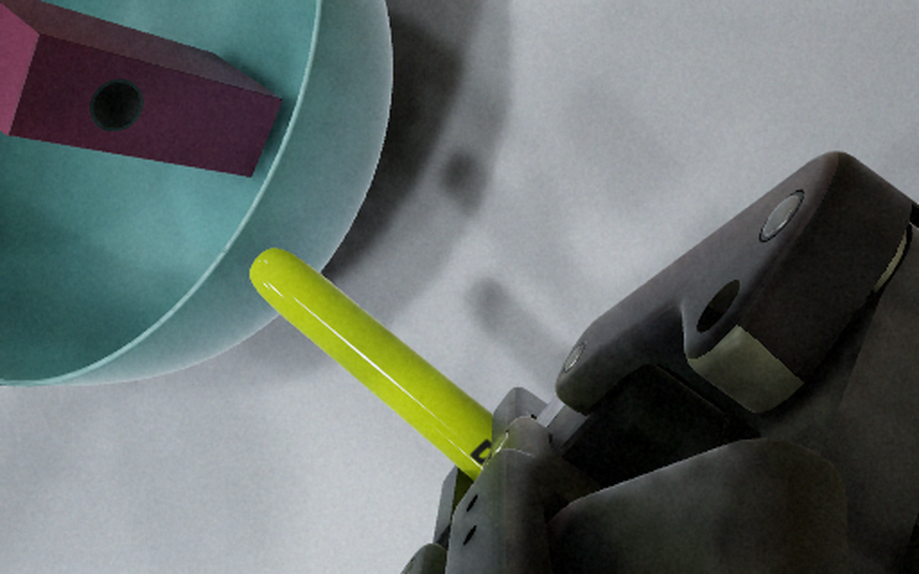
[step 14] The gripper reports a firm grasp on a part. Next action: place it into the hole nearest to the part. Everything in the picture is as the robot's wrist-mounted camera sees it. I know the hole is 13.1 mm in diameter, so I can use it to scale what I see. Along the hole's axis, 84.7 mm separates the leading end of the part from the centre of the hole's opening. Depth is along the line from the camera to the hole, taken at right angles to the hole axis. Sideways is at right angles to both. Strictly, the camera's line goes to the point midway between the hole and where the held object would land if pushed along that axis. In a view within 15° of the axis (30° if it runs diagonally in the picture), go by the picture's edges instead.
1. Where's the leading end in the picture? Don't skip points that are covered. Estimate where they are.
[262, 262]

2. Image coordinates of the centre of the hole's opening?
[117, 105]

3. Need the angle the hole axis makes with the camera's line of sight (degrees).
34 degrees

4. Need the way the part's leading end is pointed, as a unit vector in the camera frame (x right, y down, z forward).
[-0.76, -0.58, 0.30]

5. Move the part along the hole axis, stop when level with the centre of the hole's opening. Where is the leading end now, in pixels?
[81, 106]

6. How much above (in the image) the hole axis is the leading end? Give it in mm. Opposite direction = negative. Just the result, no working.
-6.2

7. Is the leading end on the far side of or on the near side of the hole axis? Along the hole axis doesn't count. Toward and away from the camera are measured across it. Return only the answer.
Near side

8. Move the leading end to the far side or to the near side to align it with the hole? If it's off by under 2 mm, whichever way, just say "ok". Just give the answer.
Far side

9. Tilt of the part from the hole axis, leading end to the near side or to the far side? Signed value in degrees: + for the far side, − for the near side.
-15
